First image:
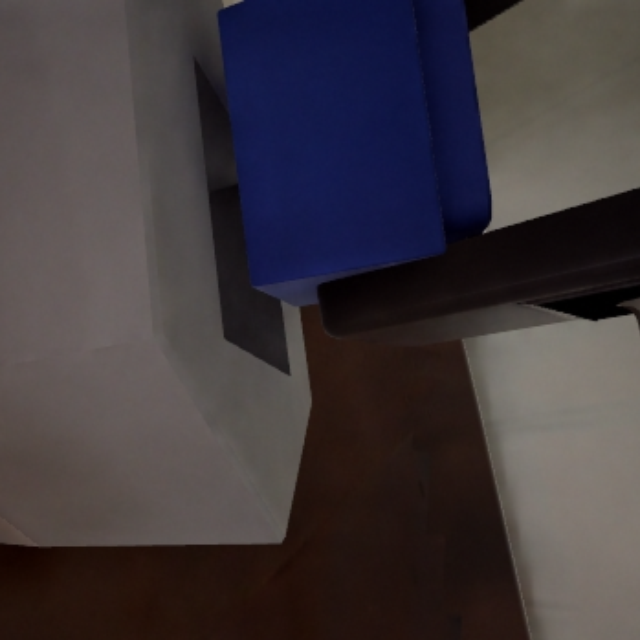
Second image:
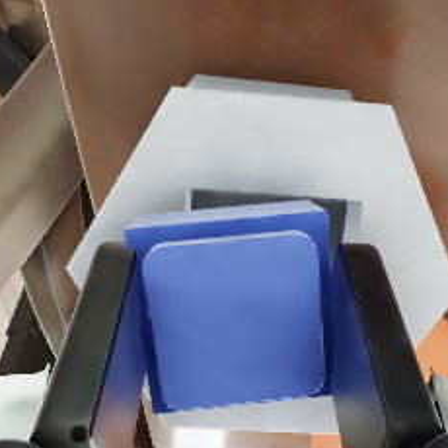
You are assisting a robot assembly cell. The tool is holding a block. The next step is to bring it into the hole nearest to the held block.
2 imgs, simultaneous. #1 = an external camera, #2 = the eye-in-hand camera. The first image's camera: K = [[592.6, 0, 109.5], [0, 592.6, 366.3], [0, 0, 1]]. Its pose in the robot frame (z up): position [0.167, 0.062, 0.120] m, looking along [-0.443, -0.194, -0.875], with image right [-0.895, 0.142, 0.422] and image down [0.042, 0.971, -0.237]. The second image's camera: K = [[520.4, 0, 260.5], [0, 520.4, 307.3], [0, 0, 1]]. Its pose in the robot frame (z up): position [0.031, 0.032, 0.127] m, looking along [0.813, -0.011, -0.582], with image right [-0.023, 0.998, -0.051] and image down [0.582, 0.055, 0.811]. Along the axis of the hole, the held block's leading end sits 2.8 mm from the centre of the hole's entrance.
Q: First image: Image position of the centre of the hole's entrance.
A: (249, 238)
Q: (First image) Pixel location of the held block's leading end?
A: (261, 184)
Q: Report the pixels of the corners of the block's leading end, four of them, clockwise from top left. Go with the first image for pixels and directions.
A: (215, 9), (268, 113), (293, 307), (250, 287)
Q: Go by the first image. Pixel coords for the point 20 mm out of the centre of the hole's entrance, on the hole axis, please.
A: (411, 198)
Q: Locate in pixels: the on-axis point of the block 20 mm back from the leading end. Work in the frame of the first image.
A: (427, 142)
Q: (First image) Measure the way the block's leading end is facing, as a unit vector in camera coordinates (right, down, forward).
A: [-0.90, 0.12, 0.43]
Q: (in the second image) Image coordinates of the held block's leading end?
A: (234, 288)
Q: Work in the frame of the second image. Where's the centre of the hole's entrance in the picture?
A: (268, 281)
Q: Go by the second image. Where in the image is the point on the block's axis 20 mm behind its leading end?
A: (236, 318)
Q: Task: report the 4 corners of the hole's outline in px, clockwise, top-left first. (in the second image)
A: (185, 187), (363, 200), (341, 363), (180, 355)
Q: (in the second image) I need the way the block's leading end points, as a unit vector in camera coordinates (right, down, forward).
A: [-0.07, -0.28, 0.96]
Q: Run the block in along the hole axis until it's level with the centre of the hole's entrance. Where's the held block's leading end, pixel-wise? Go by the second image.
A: (234, 284)
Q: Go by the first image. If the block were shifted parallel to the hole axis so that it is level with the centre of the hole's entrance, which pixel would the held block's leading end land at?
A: (241, 189)
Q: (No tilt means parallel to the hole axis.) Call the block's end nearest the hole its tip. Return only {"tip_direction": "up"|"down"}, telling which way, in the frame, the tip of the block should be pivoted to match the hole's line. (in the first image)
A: {"tip_direction": "down"}
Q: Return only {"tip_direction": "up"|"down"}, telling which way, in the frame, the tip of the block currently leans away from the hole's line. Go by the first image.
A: {"tip_direction": "up"}
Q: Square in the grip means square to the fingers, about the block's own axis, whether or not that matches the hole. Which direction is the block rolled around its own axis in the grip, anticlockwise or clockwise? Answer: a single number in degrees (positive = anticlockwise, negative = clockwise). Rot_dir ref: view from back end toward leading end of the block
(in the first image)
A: 7
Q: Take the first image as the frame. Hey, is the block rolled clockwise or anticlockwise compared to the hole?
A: Anticlockwise
